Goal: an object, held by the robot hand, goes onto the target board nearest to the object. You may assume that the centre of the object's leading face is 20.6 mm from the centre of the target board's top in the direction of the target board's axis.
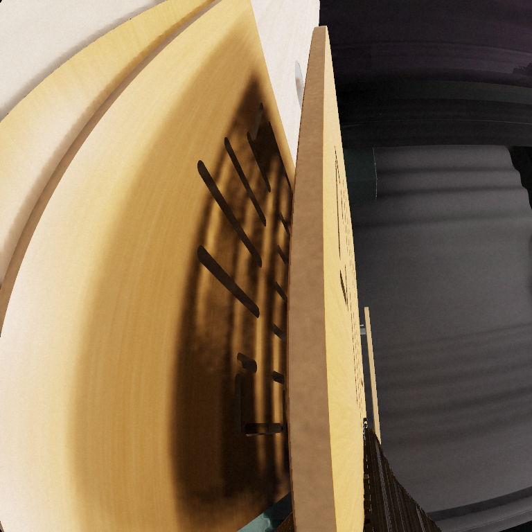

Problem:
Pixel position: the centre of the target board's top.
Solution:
(269, 269)
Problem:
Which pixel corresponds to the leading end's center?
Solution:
(340, 292)
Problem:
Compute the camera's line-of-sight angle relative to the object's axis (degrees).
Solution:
86°
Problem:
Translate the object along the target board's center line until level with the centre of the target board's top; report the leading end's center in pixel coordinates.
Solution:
(284, 297)
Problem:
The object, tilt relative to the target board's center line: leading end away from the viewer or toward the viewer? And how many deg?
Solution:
0°
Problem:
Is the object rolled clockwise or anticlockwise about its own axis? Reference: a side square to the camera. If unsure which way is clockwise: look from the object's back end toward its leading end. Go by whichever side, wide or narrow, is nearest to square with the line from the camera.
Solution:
Clockwise
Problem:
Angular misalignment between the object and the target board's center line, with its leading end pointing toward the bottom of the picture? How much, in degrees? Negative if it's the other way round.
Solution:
0
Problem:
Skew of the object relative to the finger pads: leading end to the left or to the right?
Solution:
Left
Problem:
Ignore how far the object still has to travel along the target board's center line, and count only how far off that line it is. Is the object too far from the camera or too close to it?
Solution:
Too far from the camera, by 15.5 mm.
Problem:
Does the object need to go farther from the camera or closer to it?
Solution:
Closer to the camera, by 15.5 mm.
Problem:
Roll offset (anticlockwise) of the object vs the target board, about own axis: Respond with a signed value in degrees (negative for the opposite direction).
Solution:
0
